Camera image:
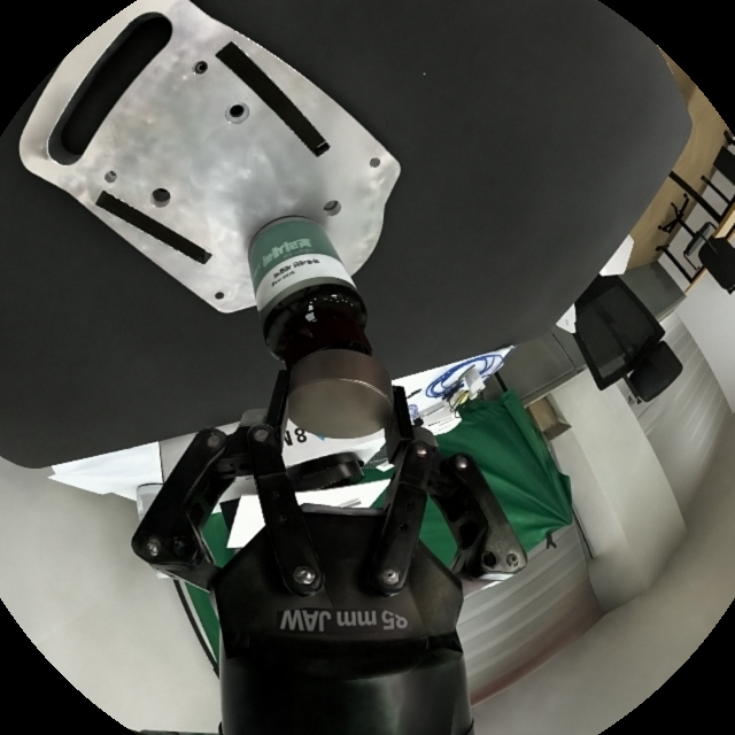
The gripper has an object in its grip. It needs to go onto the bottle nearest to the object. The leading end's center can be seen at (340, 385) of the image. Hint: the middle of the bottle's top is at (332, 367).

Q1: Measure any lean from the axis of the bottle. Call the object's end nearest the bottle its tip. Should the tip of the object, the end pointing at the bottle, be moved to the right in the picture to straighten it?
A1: No
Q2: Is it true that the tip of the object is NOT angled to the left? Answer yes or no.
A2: yes
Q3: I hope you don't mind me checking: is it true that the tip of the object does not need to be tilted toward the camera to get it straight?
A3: No
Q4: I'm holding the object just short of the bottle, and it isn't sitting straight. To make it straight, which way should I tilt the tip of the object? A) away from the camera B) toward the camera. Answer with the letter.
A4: B
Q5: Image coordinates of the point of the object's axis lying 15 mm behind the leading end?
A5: (338, 408)
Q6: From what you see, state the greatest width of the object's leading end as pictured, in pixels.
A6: 103 px
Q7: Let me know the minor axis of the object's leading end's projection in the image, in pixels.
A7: 63 px
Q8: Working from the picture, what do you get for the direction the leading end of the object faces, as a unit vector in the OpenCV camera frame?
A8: [-0.01, -0.75, 0.66]
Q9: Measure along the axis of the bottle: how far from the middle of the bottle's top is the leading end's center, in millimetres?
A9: 11.9 mm
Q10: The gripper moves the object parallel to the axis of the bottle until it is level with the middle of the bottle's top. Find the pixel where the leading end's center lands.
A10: (333, 366)
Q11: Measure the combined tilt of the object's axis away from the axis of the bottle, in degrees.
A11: 24.9°
